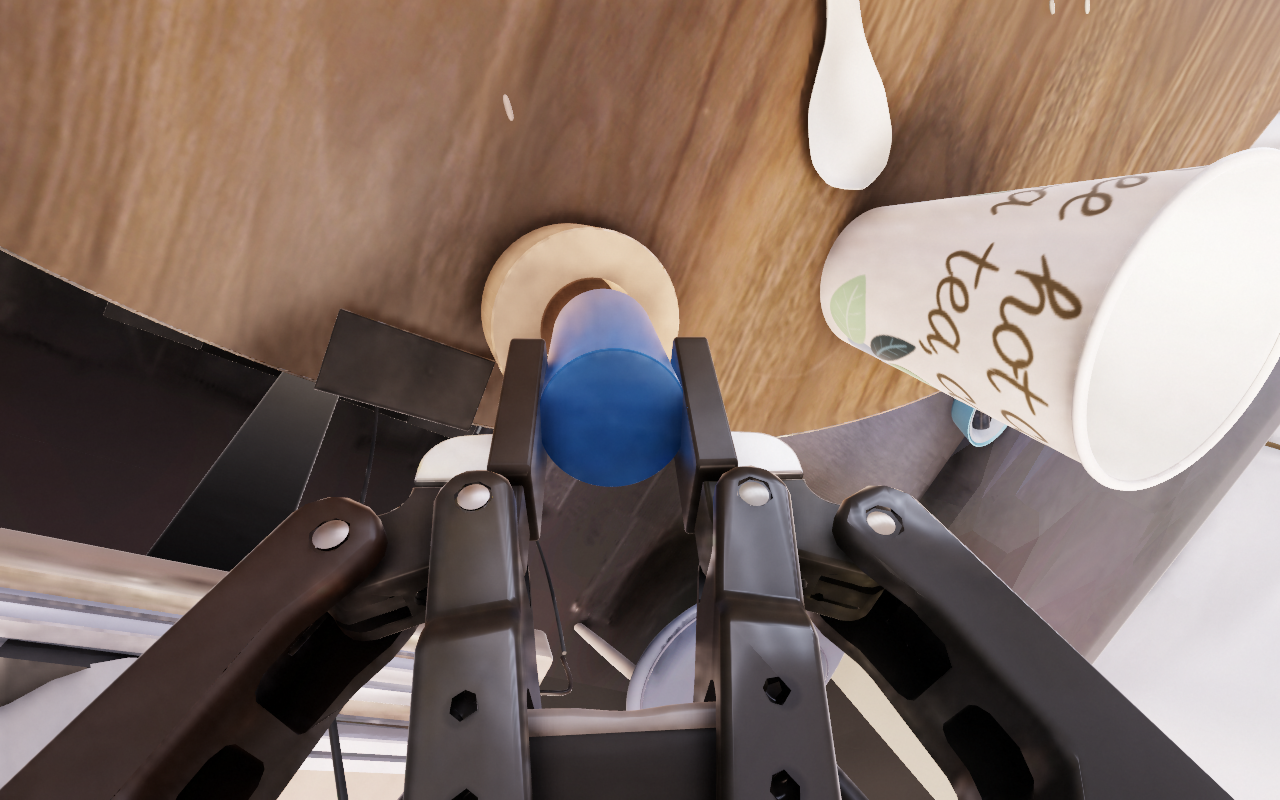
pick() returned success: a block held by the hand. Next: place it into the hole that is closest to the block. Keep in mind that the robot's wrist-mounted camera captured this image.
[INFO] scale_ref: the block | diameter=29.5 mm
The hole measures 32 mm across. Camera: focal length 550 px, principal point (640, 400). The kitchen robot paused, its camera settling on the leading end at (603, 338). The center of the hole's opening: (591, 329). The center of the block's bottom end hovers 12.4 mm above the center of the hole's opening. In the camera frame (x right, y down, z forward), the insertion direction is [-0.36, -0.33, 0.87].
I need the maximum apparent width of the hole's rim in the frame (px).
102
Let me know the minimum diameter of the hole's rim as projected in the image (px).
96
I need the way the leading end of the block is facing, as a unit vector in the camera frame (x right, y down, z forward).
[-0.10, -0.37, 0.92]
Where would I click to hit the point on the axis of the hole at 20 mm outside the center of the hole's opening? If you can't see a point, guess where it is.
(611, 344)
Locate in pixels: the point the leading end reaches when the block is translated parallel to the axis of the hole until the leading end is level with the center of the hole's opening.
(591, 329)
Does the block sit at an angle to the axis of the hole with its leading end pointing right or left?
right
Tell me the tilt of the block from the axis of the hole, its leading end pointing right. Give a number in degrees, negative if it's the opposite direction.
16
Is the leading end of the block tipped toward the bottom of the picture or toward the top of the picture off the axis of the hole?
up
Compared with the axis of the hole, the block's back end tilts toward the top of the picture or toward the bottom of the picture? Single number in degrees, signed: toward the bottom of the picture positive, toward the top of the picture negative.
2
